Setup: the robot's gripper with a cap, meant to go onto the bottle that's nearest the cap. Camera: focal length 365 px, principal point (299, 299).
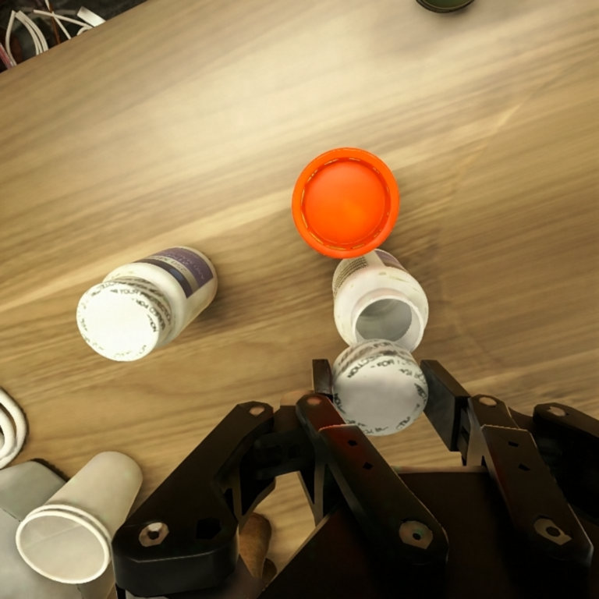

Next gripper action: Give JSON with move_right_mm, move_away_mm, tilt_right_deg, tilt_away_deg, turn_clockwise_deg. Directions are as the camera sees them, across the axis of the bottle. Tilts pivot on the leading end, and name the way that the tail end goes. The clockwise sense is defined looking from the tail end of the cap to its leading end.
{"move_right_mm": 12.2, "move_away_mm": -18.2, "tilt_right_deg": -3, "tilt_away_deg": -4, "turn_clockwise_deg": 0}
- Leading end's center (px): (373, 375)
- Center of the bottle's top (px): (387, 329)
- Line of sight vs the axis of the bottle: 23.5°
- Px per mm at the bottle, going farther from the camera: 2.1
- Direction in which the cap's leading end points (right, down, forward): [0.00, -0.35, 0.94]
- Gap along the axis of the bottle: 3 mm
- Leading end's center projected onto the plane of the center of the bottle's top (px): (372, 372)
